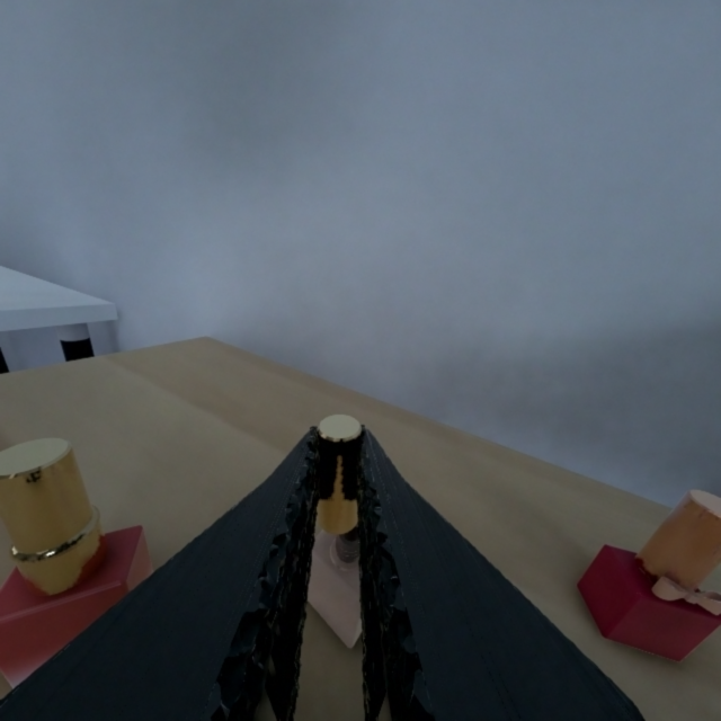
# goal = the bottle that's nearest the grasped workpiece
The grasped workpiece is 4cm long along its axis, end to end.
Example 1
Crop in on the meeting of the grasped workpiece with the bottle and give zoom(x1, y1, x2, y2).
zoom(260, 430, 420, 590)
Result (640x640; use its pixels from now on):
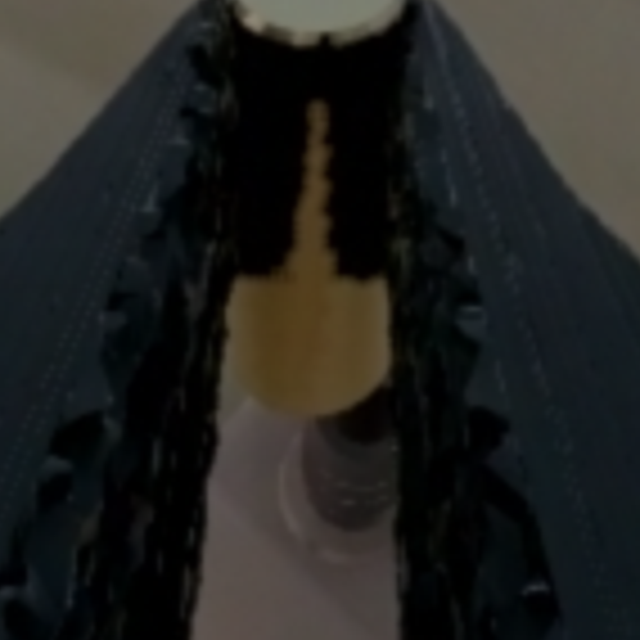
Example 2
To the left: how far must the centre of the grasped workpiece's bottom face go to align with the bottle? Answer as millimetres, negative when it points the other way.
-6.2
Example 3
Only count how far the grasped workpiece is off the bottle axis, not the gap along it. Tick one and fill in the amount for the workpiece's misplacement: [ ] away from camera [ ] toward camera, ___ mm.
Toward camera, 0.9 mm
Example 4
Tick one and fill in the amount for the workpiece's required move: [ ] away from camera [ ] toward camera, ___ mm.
Away from camera, 0.9 mm
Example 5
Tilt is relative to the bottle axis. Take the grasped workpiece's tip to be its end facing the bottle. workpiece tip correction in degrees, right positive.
-5
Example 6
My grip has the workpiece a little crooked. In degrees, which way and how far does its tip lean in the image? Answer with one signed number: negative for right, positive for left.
-5°
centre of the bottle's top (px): (364, 410)
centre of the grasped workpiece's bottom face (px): (311, 333)
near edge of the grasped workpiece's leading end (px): (295, 416)
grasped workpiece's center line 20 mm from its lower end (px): (314, 168)
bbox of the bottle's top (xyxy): [312, 361, 415, 464]
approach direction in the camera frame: [-0.13, 0.93, 0.35]
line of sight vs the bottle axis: 36°
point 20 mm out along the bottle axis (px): (390, 260)
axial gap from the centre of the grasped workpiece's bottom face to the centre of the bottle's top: 10.2 mm
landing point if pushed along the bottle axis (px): (300, 408)
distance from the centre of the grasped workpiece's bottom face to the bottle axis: 6.3 mm
